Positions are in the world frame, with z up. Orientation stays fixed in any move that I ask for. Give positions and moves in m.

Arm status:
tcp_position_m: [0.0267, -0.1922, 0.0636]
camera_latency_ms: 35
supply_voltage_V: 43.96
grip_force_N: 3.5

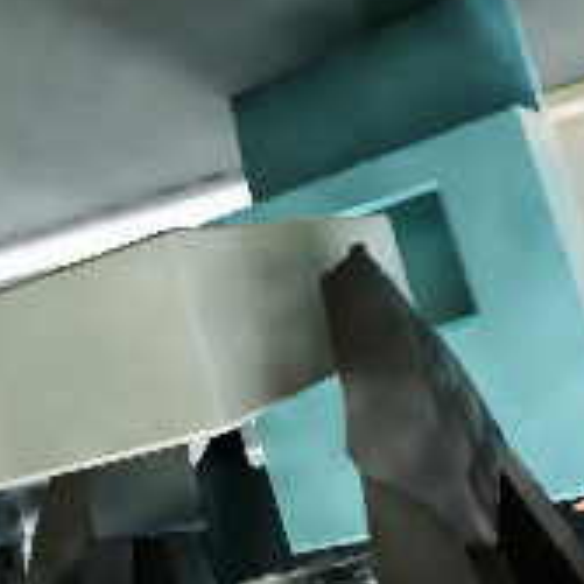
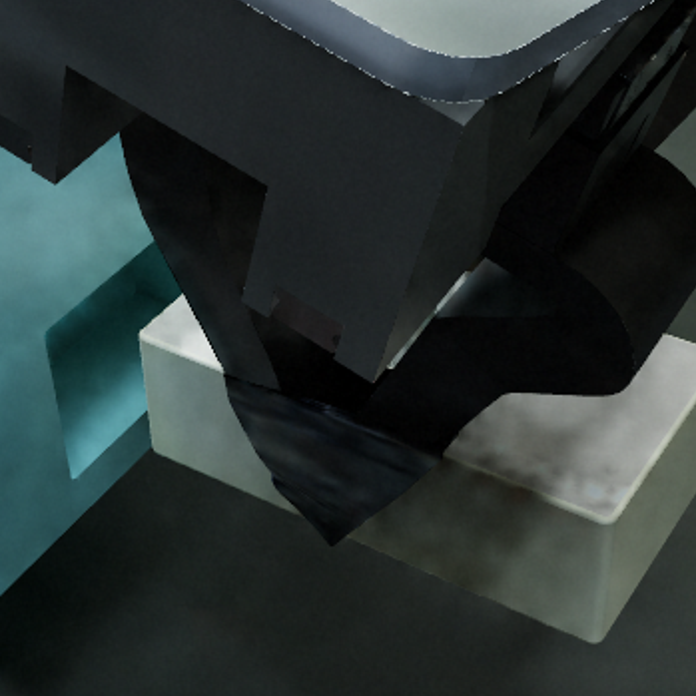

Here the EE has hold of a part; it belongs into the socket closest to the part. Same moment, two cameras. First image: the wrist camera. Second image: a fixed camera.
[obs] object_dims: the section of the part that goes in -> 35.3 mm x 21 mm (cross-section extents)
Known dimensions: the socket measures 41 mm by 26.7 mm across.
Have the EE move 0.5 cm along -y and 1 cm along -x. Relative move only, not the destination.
[-0.0100, -0.0050, 0.0000]
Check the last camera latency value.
35 ms
